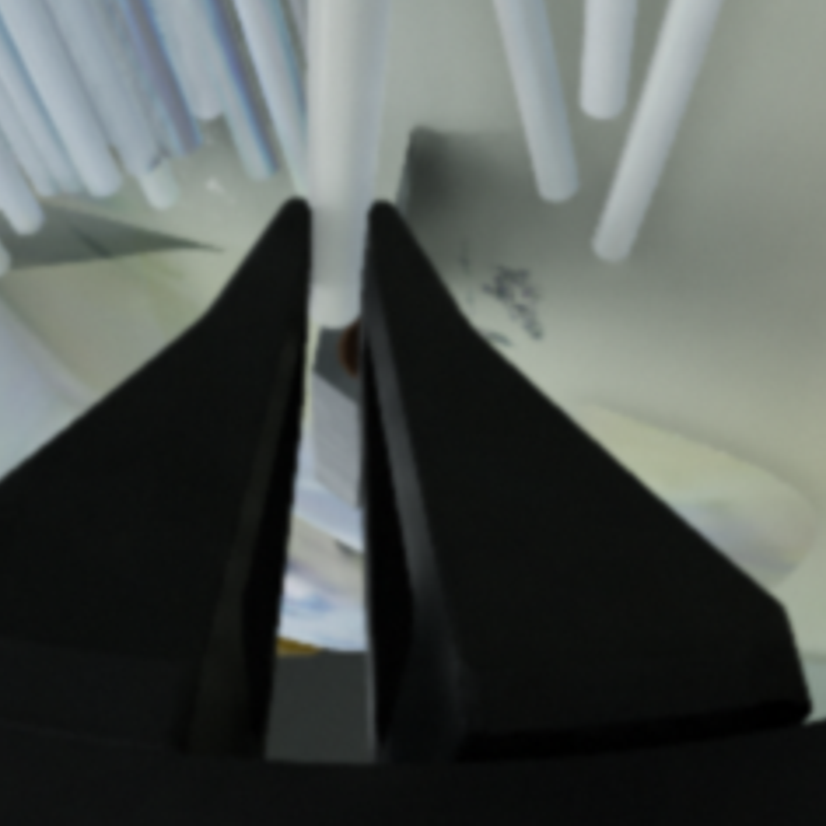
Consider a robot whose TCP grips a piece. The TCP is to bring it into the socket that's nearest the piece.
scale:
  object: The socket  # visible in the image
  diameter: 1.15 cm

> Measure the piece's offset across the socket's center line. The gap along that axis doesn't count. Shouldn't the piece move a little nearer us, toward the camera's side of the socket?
No

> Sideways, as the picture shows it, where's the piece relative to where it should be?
Too far left

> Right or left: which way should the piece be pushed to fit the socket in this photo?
It should be pushed to the right.
